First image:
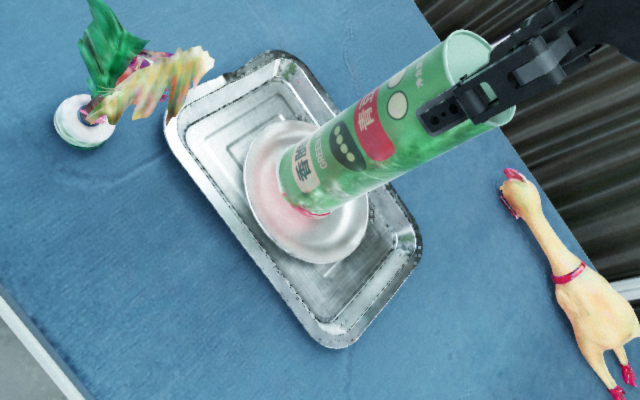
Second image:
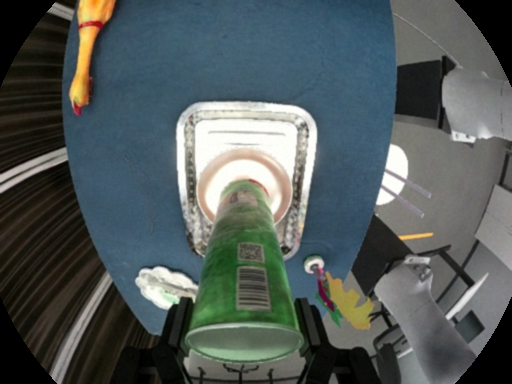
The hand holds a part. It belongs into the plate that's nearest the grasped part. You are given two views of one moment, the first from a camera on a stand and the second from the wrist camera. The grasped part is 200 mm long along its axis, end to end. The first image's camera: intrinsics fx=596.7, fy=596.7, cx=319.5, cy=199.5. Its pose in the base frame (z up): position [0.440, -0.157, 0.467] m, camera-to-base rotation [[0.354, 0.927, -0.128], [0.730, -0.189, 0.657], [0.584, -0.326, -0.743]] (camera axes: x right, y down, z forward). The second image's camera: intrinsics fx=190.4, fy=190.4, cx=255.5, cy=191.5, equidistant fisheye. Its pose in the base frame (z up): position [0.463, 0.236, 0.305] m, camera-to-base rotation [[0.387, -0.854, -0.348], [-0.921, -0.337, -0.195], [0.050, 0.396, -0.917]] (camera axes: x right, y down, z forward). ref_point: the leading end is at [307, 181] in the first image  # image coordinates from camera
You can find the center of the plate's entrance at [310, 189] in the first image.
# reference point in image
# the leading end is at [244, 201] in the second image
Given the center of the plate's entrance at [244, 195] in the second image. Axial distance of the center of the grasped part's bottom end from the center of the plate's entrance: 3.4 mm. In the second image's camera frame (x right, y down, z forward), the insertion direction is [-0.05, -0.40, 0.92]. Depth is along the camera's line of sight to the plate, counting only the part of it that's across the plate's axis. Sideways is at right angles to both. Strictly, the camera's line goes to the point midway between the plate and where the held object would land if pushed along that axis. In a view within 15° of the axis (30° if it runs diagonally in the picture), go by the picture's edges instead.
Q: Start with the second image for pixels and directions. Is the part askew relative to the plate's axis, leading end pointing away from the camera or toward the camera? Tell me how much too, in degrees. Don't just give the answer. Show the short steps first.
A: If it were straight, the part would be seen about 26° from end-on
It's seen about 26° from end-on
Its back end leans 26 - 26 = 0°
=> 0 deg

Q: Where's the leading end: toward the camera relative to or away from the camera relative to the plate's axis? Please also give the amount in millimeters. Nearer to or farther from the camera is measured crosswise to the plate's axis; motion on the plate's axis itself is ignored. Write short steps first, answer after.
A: The second image: leading end at [244, 201], plate at [244, 195]
The first image: leading end at [307, 181], plate at [310, 189]
Let g be the gap along the axis, d the offset away from the second image's camera, and s the offset to the right in the second image
s ≈ 0.3 mm
In the second image it looks 8.4 mm out along the axis: 0.41 g + 0.91 d = 8.4
In the first image it looks 1.3 mm out along the axis: 0.67 g - 0.1 d - 0.74 s = 1.3
Solving: g = 3.4 mm, d = 7.7 mm
=> away, 7.7 mm
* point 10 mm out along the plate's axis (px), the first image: [317, 185]
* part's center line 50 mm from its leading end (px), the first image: [341, 160]
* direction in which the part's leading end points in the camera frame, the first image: [-0.59, 0.32, 0.74]
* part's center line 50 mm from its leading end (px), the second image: [244, 220]
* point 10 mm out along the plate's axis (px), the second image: [244, 198]
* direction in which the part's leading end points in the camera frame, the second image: [-0.05, -0.39, 0.92]
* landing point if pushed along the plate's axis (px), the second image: [244, 200]
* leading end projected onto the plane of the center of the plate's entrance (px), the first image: [305, 182]

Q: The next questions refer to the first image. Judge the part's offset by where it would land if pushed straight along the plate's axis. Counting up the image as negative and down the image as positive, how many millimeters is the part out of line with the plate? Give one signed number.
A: -7.5 mm
